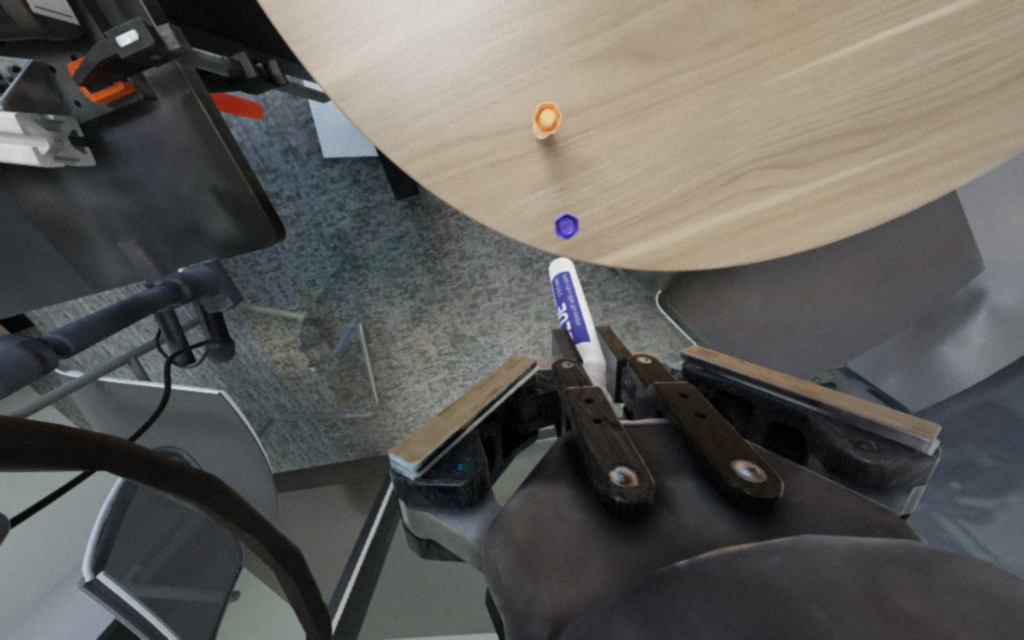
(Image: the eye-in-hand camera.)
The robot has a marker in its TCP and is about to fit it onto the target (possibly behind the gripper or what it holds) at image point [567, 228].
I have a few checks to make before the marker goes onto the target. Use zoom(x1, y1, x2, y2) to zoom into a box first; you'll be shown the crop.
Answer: zoom(490, 200, 610, 320)
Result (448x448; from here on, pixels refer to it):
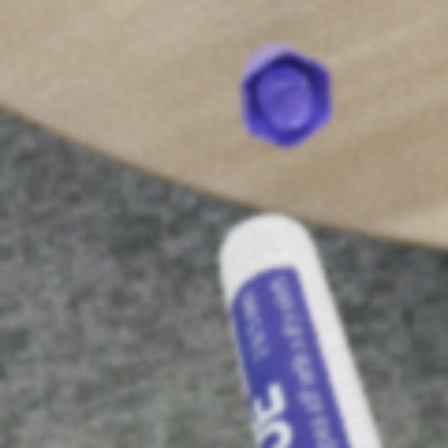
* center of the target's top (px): [289, 106]
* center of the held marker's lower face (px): [265, 255]
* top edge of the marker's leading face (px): [270, 214]
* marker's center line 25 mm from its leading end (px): [287, 335]
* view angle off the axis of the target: 13 degrees
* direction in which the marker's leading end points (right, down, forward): [-0.03, -0.65, 0.76]
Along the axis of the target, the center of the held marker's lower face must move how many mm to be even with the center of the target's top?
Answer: Can't tell exactly from nearly end-on: about 16 to 43 mm. A look from the side would settle it.
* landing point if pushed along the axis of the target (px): [249, 197]
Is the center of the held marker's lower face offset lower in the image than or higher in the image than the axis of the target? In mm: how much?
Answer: 18.9 mm lower
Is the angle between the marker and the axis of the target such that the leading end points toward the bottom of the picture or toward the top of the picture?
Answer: up
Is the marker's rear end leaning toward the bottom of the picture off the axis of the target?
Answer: yes
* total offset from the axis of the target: 20.1 mm
